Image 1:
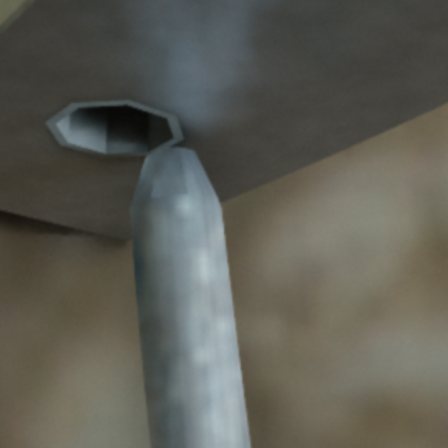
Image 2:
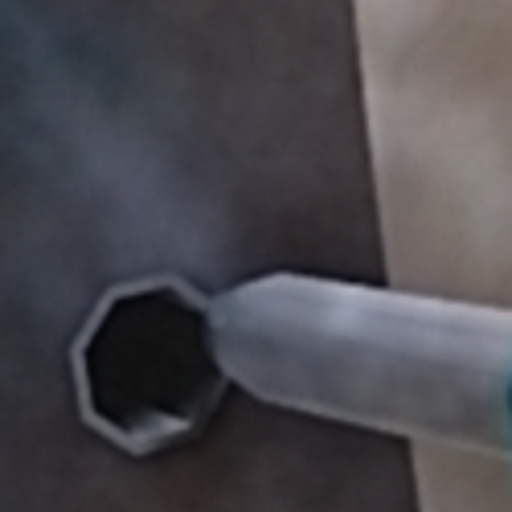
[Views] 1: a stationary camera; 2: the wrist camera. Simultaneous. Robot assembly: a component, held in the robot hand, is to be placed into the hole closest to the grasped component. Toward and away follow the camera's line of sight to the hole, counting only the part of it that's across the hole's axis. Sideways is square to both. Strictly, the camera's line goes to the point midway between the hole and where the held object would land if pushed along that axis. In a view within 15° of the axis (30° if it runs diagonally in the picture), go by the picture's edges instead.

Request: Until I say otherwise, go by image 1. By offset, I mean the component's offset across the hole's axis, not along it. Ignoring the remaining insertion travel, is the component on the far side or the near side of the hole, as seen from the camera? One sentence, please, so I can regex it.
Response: It is on the far side.

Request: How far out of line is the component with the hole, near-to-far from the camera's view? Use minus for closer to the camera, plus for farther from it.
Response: +1.6 mm

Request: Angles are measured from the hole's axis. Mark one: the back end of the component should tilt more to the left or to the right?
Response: left

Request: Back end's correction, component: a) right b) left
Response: b

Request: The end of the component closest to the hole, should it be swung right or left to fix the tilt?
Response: It should be swung right.

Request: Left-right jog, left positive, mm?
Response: 6.0 mm

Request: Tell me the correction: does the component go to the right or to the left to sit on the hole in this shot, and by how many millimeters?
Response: To the left, 6.0 millimeters
